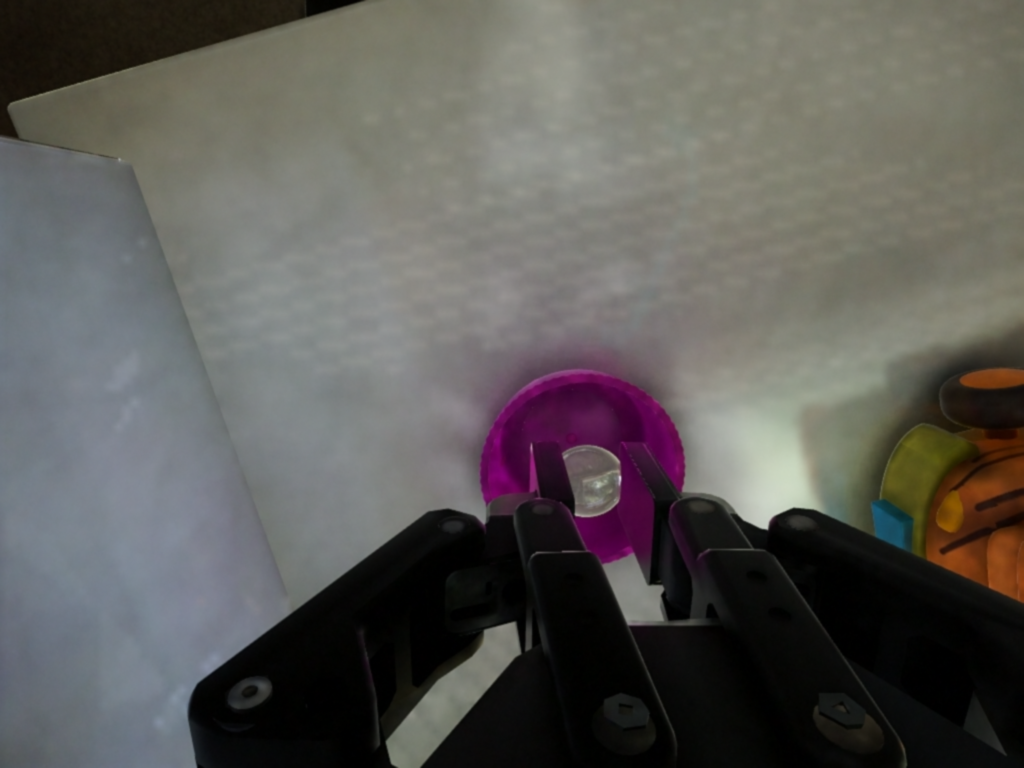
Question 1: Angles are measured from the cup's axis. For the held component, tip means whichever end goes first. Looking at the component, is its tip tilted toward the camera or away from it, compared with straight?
toward
